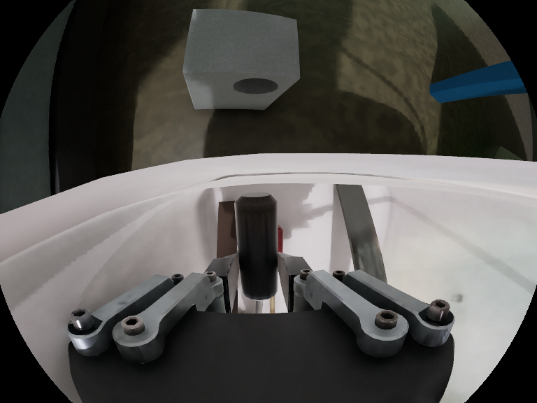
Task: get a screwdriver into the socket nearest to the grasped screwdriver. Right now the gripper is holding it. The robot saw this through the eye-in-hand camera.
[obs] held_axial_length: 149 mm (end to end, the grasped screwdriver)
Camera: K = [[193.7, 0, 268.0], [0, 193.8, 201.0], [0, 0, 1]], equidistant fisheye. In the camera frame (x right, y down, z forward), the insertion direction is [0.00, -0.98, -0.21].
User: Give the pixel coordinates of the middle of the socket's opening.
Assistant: (255, 86)
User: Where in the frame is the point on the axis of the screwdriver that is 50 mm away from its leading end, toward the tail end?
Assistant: (257, 263)
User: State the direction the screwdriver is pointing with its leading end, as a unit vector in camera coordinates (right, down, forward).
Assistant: [-0.01, -0.98, -0.20]
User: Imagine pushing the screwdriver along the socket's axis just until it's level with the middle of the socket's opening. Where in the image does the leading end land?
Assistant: (255, 87)
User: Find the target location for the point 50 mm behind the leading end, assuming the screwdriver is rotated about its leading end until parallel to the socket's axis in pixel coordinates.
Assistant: (257, 263)
